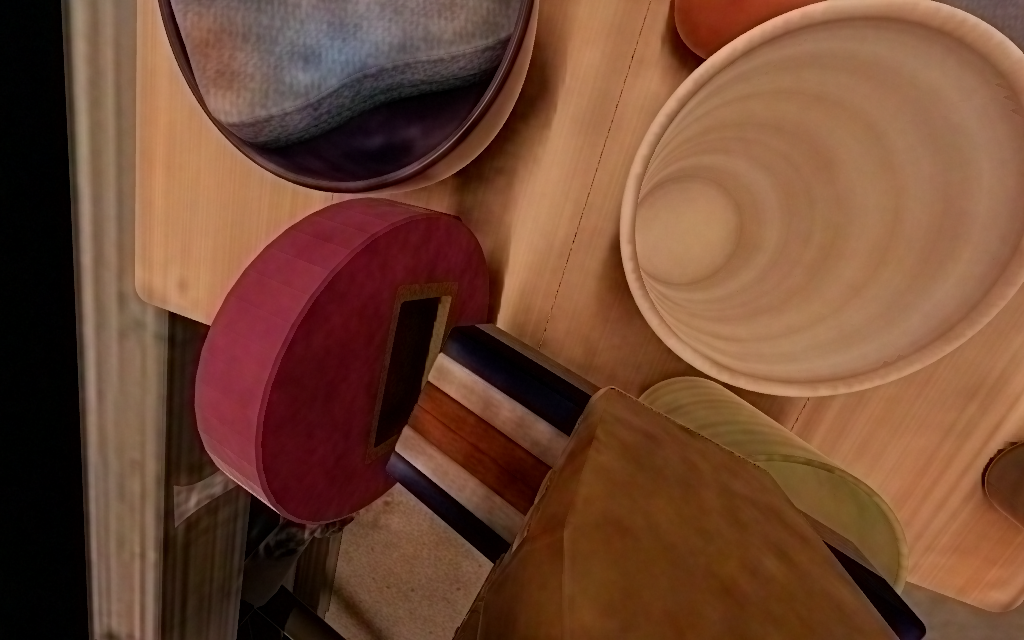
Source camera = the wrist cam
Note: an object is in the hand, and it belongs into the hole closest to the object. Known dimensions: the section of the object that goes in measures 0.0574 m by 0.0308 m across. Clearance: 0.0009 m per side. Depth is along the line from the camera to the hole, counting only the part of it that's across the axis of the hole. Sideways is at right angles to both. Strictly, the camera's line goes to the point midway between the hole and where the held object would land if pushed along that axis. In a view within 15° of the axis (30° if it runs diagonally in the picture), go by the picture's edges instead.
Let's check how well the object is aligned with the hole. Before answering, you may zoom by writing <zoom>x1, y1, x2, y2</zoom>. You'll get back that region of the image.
<zoom>270, 250, 570, 550</zoom>
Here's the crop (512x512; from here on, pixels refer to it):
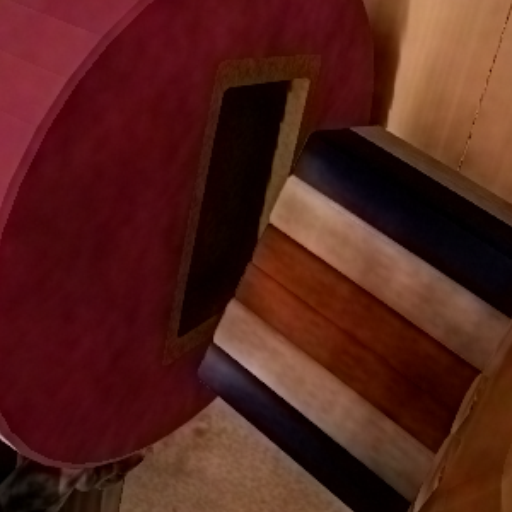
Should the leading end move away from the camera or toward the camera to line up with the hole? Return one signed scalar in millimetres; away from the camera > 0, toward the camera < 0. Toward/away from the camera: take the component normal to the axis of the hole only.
+6.8
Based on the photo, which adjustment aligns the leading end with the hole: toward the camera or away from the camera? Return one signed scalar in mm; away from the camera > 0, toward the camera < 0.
+6.8
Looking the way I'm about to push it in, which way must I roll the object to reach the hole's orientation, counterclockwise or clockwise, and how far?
Counterclockwise, 6°.
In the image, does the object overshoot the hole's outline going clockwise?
Yes.
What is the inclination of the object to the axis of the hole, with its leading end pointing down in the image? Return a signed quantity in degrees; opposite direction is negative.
-9
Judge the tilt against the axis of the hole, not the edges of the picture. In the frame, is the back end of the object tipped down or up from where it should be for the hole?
down
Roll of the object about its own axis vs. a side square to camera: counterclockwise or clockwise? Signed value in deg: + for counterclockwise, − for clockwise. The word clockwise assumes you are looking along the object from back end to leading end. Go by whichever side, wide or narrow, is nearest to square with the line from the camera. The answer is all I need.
+29
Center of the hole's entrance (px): (247, 201)
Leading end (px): (290, 242)
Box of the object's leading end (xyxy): [189, 123, 378, 378]
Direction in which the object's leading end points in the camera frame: [-0.82, -0.48, 0.31]
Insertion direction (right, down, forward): [-0.89, -0.33, 0.32]
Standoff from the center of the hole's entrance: 17.8 mm
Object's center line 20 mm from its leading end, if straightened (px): (371, 280)
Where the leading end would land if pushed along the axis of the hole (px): (224, 210)
